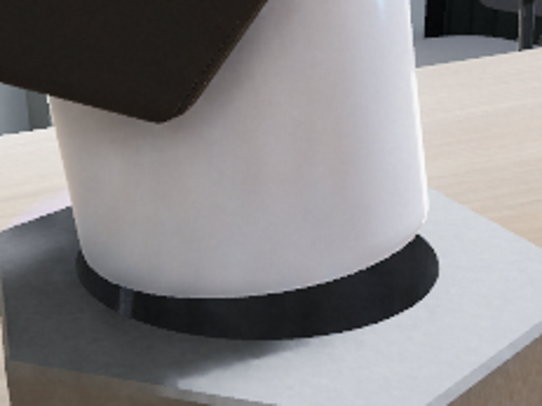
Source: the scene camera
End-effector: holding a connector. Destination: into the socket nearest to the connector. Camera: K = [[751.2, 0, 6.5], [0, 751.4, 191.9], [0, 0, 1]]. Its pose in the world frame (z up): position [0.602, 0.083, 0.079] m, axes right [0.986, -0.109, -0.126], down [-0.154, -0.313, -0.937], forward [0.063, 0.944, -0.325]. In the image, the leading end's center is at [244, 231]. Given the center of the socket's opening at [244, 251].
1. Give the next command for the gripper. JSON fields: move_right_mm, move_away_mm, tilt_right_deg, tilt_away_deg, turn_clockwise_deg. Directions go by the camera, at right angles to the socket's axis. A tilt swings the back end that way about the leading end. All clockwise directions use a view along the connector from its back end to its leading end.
{"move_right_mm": 0.0, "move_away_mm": 0.2, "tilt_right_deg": 7, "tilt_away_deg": -2, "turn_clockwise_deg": 0}
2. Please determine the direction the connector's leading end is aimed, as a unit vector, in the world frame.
[0.10, -0.08, -0.99]
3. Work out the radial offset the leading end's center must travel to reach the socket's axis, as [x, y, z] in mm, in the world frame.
[0.0, 0.2, 0.0]
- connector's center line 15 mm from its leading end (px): [221, 88]
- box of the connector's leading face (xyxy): [85, 178, 428, 304]
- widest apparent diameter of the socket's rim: 364 px
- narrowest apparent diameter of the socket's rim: 148 px
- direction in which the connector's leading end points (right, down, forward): [0.23, 0.94, 0.25]
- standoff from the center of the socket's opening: 0.0023 m
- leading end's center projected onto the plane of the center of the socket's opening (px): [245, 252]
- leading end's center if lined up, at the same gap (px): [244, 230]
